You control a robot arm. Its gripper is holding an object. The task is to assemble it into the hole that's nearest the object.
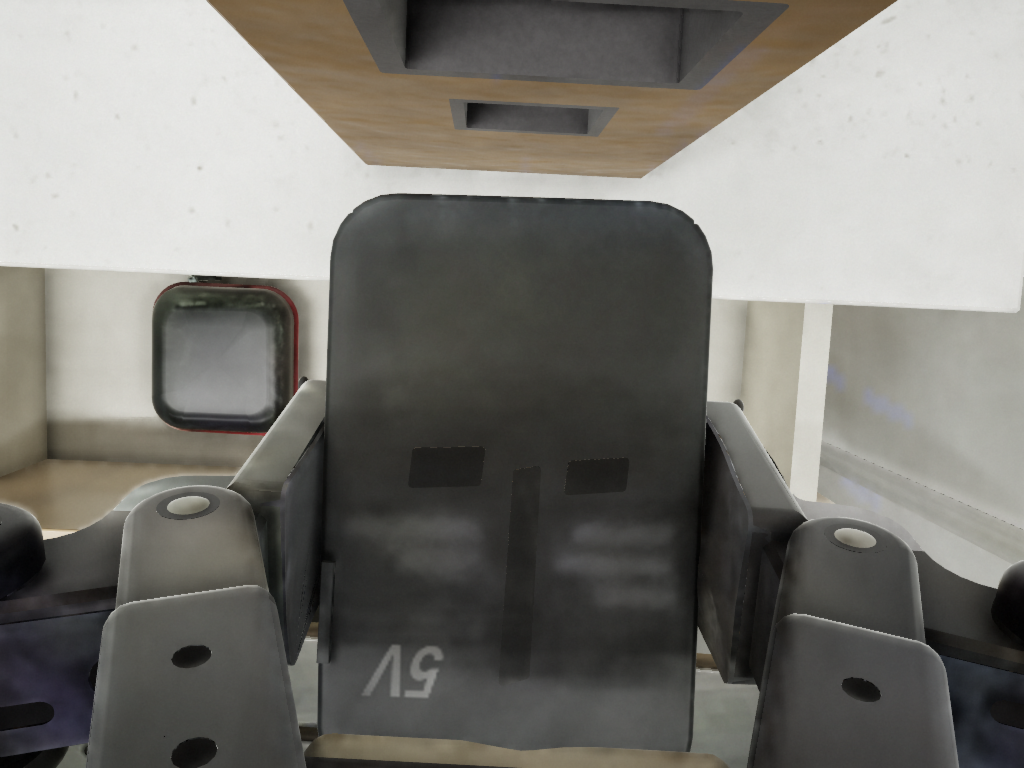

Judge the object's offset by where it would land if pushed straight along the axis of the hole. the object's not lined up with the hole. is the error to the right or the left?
to the left
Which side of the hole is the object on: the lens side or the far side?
the lens side
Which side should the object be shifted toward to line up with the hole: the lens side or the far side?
the far side
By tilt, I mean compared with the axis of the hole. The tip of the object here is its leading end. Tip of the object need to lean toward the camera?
Yes
